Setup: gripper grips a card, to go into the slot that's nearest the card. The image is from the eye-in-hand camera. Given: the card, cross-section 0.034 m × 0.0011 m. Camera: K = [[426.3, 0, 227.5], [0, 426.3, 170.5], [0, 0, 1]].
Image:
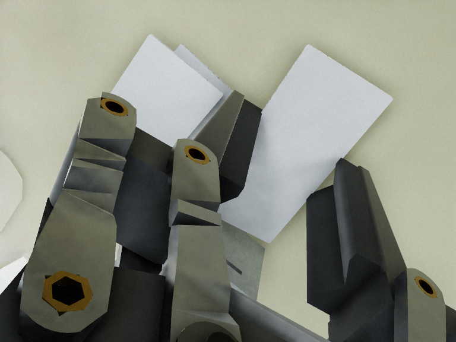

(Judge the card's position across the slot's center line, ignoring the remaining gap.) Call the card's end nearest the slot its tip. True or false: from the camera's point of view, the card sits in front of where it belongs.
False
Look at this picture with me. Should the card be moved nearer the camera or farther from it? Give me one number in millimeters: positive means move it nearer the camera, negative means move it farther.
+7 mm
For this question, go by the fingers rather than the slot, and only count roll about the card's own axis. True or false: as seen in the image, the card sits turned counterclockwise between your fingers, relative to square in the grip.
True
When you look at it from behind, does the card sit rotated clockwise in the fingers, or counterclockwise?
counterclockwise
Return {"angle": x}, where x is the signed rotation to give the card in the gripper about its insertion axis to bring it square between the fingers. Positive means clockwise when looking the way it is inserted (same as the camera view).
{"angle": 5}
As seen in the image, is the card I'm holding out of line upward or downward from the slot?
upward
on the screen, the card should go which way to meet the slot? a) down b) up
a
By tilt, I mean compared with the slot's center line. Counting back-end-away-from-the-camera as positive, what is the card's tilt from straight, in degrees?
-2 degrees
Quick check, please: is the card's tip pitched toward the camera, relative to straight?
No
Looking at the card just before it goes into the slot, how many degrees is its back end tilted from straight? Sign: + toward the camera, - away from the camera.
+2°
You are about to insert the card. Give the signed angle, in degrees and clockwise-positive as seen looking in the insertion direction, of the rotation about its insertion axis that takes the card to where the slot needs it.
+6°
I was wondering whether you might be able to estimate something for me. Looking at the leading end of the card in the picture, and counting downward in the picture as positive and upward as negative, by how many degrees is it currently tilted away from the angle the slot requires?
+11°
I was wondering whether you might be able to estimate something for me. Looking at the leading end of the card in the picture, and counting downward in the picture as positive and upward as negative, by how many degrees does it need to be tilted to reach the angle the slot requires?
-11°
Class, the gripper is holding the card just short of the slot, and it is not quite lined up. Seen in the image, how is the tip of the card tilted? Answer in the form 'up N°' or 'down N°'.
down 11°
